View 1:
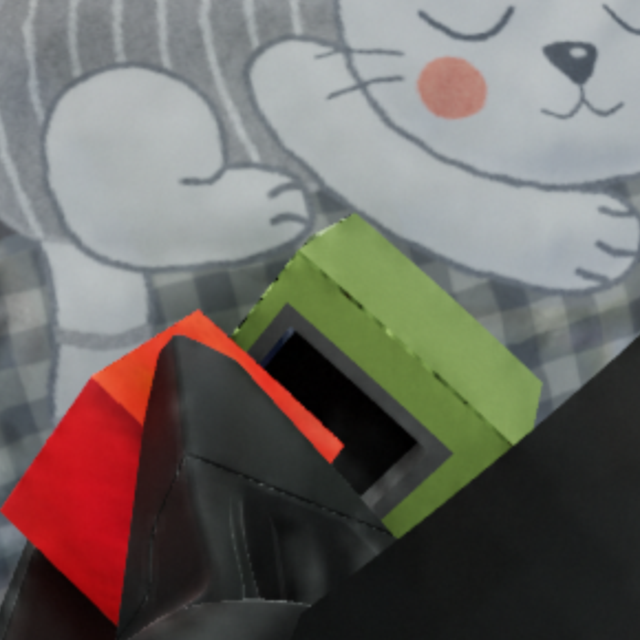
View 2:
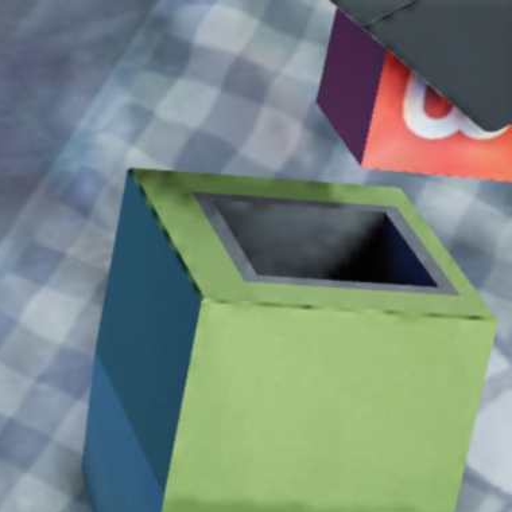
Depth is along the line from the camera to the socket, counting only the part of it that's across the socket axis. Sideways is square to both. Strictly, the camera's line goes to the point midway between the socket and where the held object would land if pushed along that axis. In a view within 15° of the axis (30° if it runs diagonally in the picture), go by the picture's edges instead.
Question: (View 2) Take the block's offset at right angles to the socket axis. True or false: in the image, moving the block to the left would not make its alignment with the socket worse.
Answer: True

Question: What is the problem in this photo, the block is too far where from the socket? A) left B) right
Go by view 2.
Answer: B

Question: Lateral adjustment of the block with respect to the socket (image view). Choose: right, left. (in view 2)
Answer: Left
